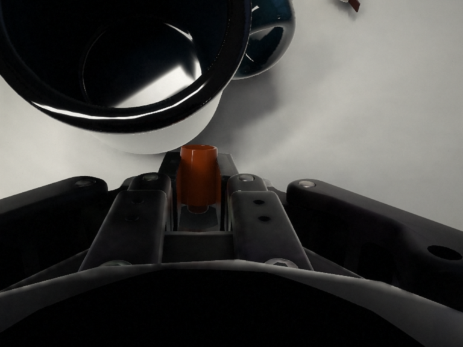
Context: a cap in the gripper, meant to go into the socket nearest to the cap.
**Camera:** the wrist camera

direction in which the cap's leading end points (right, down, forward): [-0.04, 0.97, 0.22]
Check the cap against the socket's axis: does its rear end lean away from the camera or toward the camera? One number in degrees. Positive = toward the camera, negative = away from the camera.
-10
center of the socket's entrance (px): (197, 215)
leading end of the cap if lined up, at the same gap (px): (197, 212)
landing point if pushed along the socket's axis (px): (197, 214)
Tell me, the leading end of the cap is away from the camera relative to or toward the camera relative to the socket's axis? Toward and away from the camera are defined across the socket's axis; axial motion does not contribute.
away
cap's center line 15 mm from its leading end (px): (198, 178)
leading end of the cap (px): (197, 211)
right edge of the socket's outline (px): (222, 216)
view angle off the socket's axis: 60°
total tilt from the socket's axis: 10°
